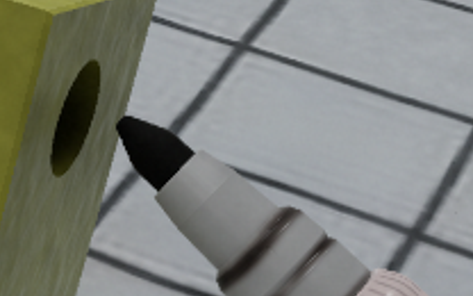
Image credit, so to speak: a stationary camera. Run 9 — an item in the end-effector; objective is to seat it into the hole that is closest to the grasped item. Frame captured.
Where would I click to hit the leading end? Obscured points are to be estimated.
(120, 119)
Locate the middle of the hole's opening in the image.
(76, 118)
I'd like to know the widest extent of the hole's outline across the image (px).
123 px
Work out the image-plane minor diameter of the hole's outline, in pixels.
33 px
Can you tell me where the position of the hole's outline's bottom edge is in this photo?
(56, 177)
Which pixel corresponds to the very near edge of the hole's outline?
(59, 113)
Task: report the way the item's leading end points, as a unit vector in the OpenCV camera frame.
[-0.71, -0.69, 0.11]
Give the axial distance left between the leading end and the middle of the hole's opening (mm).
3.9 mm
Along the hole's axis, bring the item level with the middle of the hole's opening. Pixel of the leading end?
(85, 108)
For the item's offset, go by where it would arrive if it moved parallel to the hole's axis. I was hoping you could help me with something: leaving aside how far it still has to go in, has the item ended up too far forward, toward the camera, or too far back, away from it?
back
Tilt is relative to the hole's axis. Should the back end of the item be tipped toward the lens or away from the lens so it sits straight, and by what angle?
Toward the lens, 11°
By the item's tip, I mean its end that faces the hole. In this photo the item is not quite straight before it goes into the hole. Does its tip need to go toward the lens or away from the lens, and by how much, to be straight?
Away from the lens, 11°
